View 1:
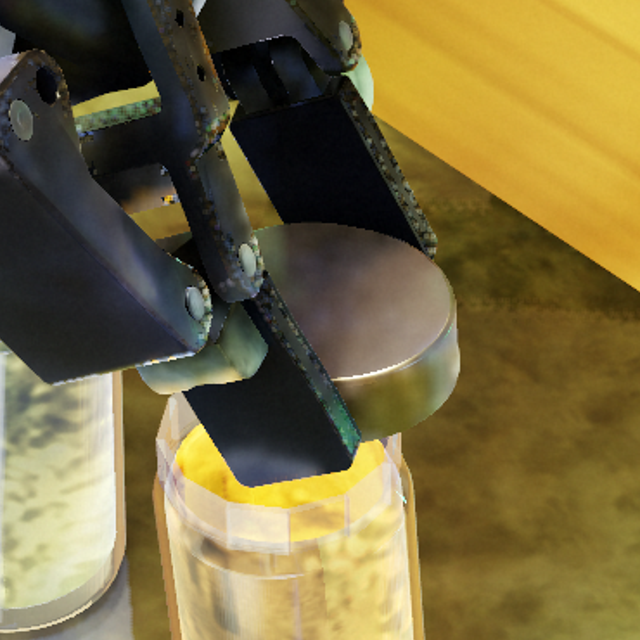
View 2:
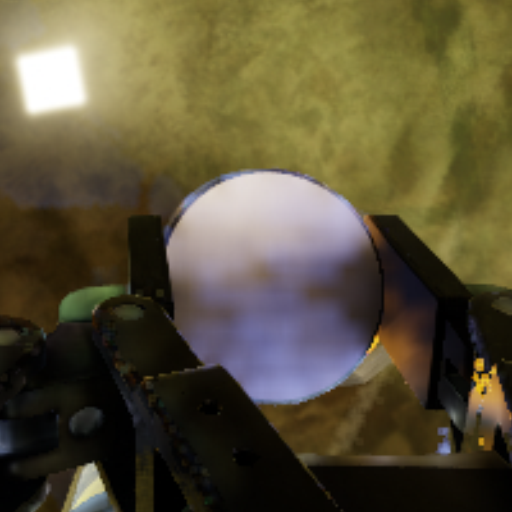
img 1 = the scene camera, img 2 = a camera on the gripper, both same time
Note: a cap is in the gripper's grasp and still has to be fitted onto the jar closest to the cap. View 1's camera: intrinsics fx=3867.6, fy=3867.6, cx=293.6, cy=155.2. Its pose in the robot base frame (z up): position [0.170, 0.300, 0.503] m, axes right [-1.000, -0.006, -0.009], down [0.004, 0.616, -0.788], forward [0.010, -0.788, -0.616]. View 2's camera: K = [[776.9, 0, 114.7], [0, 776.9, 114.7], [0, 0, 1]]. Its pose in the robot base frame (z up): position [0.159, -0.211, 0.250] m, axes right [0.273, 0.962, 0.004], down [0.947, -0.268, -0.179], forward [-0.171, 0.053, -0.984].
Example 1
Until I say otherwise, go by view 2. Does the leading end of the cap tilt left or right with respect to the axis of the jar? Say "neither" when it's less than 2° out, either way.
Right
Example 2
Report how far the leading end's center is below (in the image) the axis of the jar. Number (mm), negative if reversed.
-3.0
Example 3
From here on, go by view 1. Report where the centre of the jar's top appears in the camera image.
(278, 429)
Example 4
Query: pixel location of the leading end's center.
(320, 360)
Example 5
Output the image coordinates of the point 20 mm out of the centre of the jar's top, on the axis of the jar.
(277, 336)
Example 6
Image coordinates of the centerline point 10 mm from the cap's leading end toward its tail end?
(321, 312)
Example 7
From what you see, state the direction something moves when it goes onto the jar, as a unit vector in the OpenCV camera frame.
[0.01, 0.79, 0.62]
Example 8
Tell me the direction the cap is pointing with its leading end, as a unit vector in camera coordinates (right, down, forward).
[-0.01, 0.82, 0.57]
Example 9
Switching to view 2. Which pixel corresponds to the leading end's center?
(259, 278)
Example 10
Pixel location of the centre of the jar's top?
(326, 292)
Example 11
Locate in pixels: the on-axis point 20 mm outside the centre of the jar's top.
(355, 297)
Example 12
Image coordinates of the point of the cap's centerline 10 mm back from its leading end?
(266, 280)
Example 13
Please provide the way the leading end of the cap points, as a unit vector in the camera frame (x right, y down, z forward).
[0.05, 0.18, 0.98]
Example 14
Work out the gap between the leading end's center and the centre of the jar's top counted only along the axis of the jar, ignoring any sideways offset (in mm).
3.2 mm
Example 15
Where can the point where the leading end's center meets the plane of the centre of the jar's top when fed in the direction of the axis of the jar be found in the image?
(257, 278)
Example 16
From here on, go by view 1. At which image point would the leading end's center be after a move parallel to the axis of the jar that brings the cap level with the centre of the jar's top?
(320, 375)
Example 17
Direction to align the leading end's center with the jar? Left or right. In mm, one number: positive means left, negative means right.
7.1
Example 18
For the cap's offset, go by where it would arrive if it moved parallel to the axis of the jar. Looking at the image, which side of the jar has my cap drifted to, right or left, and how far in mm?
Right, 7.1 mm
